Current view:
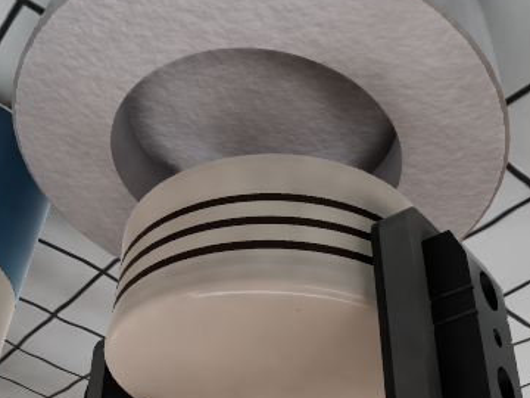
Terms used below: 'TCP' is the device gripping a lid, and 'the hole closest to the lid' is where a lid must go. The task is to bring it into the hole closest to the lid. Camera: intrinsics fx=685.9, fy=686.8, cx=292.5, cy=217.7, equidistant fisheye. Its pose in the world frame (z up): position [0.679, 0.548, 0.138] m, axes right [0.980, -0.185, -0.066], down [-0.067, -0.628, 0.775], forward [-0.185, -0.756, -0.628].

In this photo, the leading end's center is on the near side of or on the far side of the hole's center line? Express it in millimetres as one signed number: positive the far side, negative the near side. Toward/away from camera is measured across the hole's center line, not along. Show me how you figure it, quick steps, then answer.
Leading end at [276, 260], hole at [254, 166]
Gap along the axis ≈ 25.2 mm
Pushed straight in, it lands at [285, 170]
Its miss has a component of 0.4 px to the far side
Scale that way ≈ 2.97 px/mm
Offset = 0.4 / 2.97 = 0.1 mm
Answer: +0.1
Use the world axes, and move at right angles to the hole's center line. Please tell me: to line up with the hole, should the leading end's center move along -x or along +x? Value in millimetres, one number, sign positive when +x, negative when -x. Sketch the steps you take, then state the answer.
Move right ≈ -7.2 mm, along [0.96, -0.29, 0.00]
Move to the far side ≈ -0.1 mm, along [-0.29, -0.96, 0.00]
x: -7.2 × 0.96 + -0.1 × -0.29 = -6.9 mm
Answer: -6.9
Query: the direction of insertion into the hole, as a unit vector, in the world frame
[0.00, 0.00, -1.00]
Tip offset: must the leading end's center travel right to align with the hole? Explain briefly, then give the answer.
Leading end at [276, 260], hole at [254, 166]
Gap along the axis ≈ 25.2 mm
Pushed straight in, it lands at [285, 170]
Its miss has a component of 31.2 px right
Scale that way ≈ 4.37 px/mm
Offset = 31.2 / 4.37 = 7.1 mm
Answer: No
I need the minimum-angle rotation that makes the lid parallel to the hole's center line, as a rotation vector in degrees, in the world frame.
[-1, -3, 0]
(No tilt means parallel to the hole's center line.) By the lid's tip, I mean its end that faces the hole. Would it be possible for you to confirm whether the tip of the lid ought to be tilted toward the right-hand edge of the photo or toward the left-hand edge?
It ought to be tilted toward the right-hand edge.
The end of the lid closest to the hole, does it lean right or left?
It leans left.
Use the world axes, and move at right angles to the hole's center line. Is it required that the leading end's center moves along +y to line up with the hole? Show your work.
Move right ≈ -7.2 mm, along [0.96, -0.29, 0.00]
Move to the far side ≈ -0.1 mm, along [-0.29, -0.96, 0.00]
y: -7.2 × -0.29 + -0.1 × -0.96 = 2.2 mm
Answer: Yes
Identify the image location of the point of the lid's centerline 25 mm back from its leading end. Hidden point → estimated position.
[273, 369]
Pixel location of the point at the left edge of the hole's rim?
[110, 149]
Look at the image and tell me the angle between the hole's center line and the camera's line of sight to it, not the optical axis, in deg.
47°
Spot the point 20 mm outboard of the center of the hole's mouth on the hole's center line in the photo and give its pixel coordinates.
[244, 235]
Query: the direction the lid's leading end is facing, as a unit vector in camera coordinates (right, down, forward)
[0.00, -0.78, 0.62]
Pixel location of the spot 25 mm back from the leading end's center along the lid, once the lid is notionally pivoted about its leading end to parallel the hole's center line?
[265, 369]
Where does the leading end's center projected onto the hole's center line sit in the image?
[241, 255]
